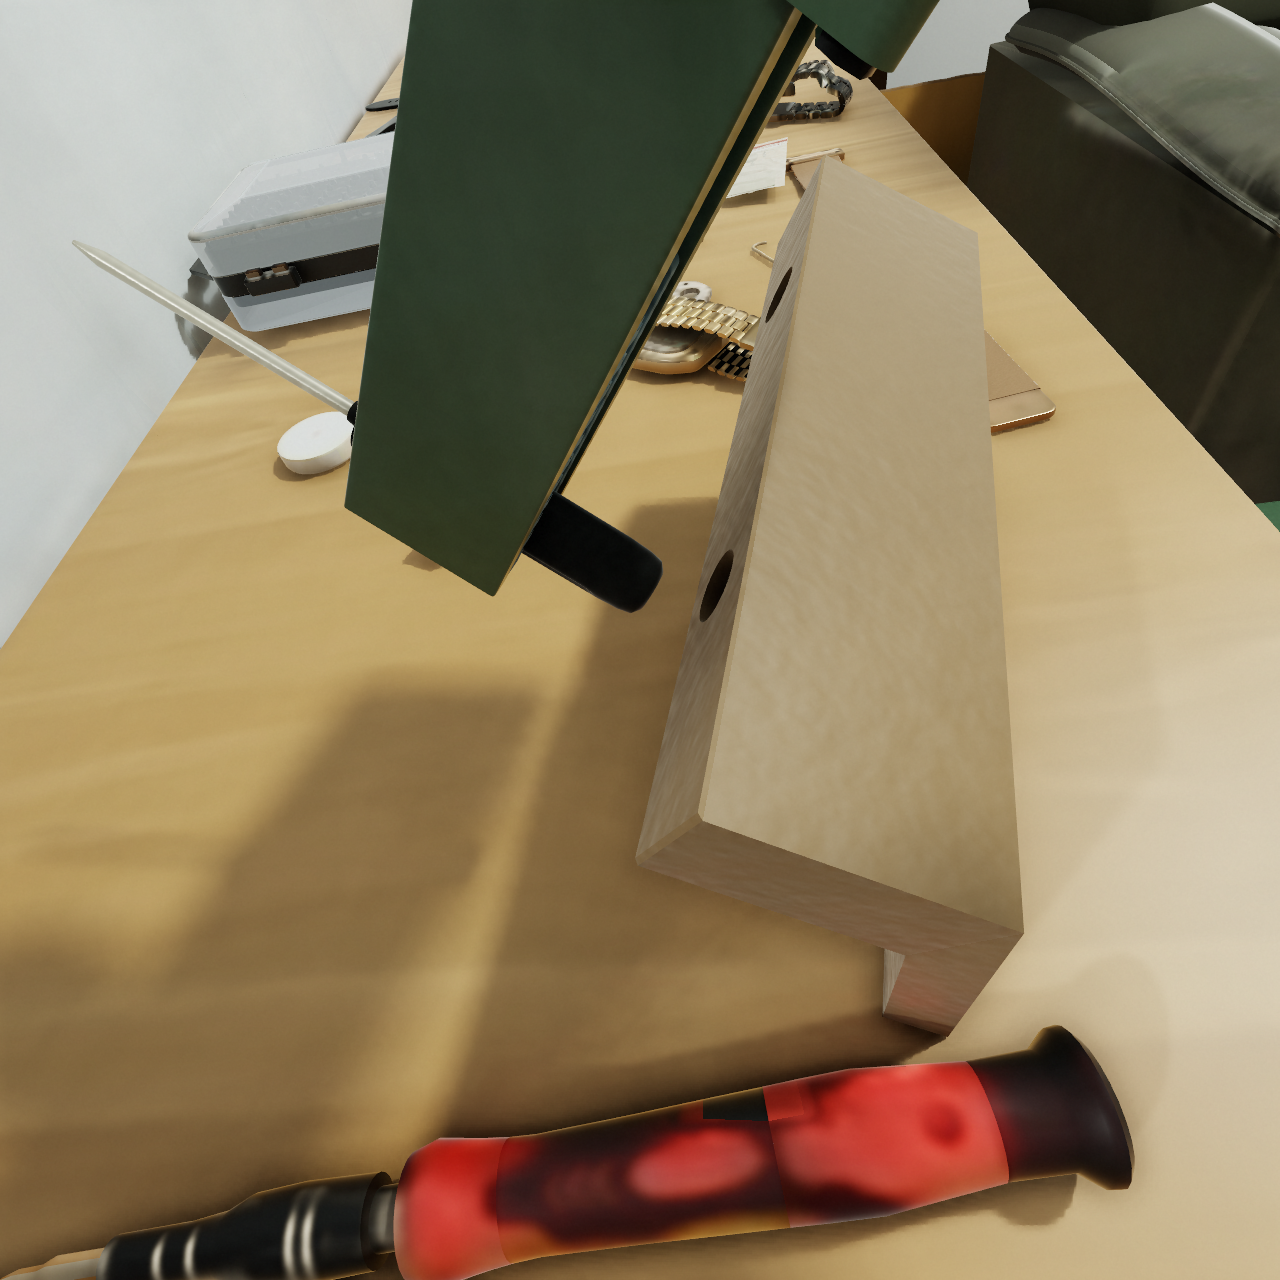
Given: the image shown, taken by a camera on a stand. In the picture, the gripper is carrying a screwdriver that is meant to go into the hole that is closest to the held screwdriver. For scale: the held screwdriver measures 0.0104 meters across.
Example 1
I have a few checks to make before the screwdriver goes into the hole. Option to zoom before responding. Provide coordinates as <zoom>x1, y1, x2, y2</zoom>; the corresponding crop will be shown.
<zoom>480, 350, 850, 720</zoom>
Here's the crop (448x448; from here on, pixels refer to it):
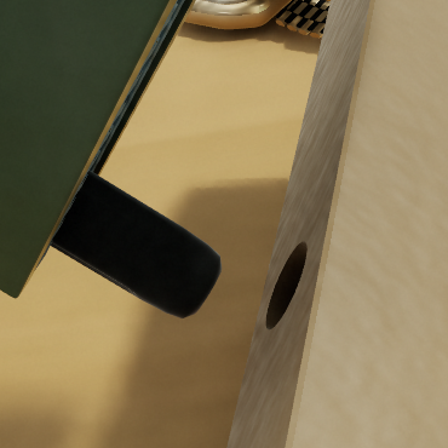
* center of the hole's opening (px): (285, 285)
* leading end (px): (207, 291)
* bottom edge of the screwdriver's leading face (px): (188, 323)
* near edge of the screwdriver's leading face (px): (211, 293)
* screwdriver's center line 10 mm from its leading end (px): (138, 249)
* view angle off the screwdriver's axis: 84°
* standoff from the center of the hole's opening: 7.1 mm
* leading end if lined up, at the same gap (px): (230, 263)
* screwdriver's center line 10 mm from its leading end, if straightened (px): (133, 261)
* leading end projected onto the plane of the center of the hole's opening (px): (259, 311)
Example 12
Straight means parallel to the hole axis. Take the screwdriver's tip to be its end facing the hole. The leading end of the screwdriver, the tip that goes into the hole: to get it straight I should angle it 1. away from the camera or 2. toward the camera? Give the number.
1
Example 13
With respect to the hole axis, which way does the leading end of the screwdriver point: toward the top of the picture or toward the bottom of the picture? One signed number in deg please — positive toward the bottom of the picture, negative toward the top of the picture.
9
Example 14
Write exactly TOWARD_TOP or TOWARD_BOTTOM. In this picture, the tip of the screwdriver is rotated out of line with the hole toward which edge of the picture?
TOWARD_BOTTOM
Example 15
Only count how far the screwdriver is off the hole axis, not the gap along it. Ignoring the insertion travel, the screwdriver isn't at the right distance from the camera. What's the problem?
It's too far from the camera.
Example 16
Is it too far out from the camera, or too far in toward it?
Too far out from the camera, 8.6 mm.
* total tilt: 10°
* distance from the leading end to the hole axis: 9.5 mm
